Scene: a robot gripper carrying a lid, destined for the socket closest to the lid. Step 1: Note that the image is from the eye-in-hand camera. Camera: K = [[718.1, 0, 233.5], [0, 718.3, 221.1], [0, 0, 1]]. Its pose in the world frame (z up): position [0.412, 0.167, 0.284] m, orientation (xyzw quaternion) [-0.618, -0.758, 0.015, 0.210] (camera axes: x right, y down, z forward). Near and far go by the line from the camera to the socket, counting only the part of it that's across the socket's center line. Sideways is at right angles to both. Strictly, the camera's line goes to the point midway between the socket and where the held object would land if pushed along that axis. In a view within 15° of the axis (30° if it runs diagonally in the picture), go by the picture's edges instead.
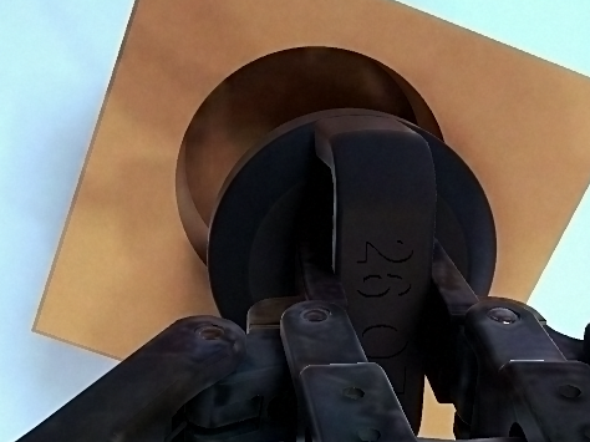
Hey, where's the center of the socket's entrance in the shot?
[311, 186]
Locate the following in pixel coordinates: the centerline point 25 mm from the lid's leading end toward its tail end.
[358, 272]
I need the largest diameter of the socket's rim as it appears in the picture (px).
275
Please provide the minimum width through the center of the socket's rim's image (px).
263
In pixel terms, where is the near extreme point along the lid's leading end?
[295, 118]
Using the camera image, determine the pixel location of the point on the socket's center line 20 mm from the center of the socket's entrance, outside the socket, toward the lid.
[318, 205]
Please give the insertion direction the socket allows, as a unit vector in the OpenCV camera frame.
[0.02, -0.29, 0.96]
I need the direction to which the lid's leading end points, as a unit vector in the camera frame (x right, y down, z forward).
[0.00, -0.25, 0.97]
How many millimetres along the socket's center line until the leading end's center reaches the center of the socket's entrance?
Hard to tell when looking along the axis: probably 0 to 11 mm. A side view would help.
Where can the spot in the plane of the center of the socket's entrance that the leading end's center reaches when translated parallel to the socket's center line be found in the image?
[341, 239]
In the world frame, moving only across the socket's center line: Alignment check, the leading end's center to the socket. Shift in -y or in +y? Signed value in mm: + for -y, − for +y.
13.0
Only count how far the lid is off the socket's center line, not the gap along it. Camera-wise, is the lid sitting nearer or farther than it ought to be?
farther
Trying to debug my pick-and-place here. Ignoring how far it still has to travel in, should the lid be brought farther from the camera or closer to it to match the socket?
Closer
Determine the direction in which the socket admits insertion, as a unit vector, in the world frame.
[-0.59, 0.18, -0.79]
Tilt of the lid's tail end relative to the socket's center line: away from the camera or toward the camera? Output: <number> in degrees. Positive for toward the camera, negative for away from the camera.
2
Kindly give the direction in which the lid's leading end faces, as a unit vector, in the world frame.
[-0.56, 0.17, -0.81]
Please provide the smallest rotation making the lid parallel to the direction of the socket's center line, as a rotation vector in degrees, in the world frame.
[1, 3, 0]
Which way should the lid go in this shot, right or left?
It should go left.
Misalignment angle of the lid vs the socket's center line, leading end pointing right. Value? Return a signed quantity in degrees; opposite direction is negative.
-2
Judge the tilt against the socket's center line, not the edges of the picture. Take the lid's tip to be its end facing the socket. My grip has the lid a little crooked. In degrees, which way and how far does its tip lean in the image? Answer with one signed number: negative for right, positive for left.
2°
